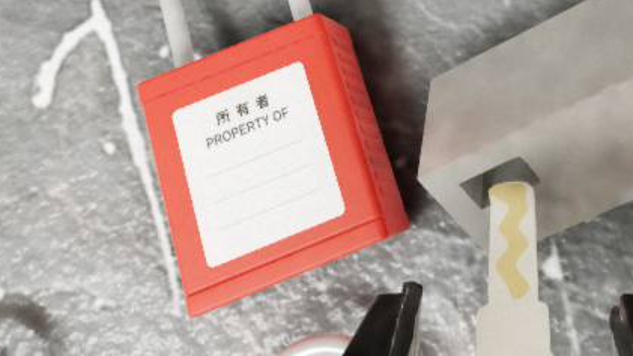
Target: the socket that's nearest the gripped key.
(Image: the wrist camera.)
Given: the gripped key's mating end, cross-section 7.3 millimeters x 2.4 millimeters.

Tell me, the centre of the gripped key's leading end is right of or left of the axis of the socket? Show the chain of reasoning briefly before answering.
Leading end at (511, 186), socket at (500, 183)
Gap along the axis ≈ 1.3 mm
Pushed straight in, it lands at (511, 180)
Its miss has a component of 11.0 px right
Scale that way ≈ 6.07 px/mm
Offset = 11.0 / 6.07 = 1.8 mm
Answer: right
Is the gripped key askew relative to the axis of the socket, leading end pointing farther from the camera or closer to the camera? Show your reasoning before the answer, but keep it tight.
If it were straight, the gripped key would be seen about 47° from end-on
It's seen about 45° from end-on
Its rear end leans 47 - 45 = 2° closer to the camera, so its leading end points farther from the camera
Answer: farther
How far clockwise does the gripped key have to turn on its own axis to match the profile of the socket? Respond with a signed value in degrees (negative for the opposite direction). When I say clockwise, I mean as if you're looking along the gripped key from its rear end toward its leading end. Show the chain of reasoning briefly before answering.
Across its leading end, its midline runs from (490, 187) to (532, 184)
Matched to the socket, that would run from (493, 194) to (529, 177)
So it's rolled about 27° clockwise
Answer: -27
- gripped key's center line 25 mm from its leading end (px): (511, 325)
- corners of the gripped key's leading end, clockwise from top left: (489, 182), (531, 179), (533, 189), (490, 193)
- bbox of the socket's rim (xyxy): [458, 155, 542, 209]
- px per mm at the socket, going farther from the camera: 4.4
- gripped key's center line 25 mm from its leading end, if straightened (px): (511, 328)
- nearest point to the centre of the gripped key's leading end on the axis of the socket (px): (500, 189)
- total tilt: 2°
